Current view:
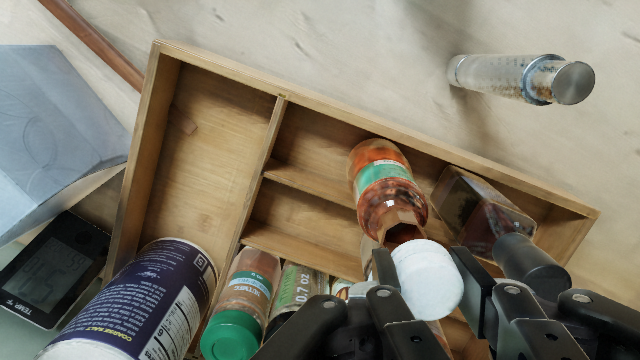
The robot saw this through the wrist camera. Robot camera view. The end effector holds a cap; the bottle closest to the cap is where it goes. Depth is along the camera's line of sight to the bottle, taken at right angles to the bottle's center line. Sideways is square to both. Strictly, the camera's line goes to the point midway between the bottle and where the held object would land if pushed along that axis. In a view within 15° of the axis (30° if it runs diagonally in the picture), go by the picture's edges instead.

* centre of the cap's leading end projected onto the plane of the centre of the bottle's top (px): (407, 239)
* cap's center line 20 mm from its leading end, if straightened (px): (429, 295)
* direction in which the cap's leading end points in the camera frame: [0.03, -0.30, 0.95]
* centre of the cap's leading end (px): (418, 268)
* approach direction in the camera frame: [0.03, -0.32, 0.95]
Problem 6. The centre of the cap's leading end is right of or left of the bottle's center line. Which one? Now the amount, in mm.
right, 1.9 mm
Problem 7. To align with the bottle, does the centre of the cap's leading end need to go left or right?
left
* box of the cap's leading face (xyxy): [385, 238, 451, 296]
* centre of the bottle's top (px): (403, 240)
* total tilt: 0.9 degrees
